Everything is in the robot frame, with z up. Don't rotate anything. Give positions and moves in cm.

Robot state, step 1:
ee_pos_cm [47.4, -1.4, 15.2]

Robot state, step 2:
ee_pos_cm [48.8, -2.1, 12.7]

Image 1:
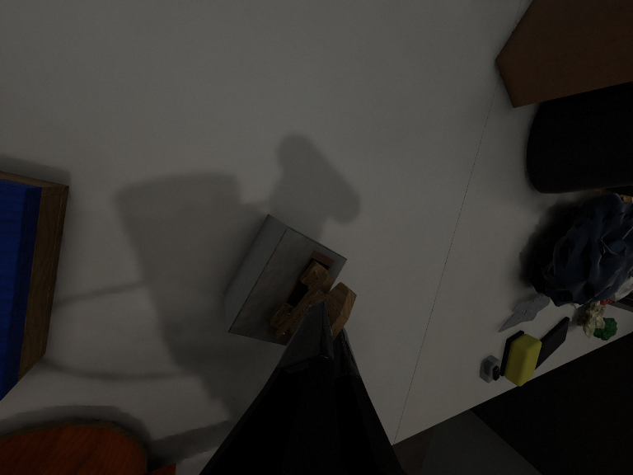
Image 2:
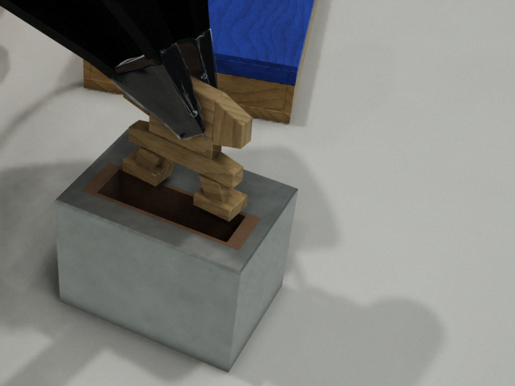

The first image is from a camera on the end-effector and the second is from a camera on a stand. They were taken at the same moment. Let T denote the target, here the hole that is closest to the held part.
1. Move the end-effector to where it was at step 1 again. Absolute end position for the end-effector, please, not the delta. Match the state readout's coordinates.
[47.4, -1.4, 15.2]
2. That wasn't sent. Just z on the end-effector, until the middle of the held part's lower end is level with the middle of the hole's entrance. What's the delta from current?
[0.0, 0.0, -0.3]
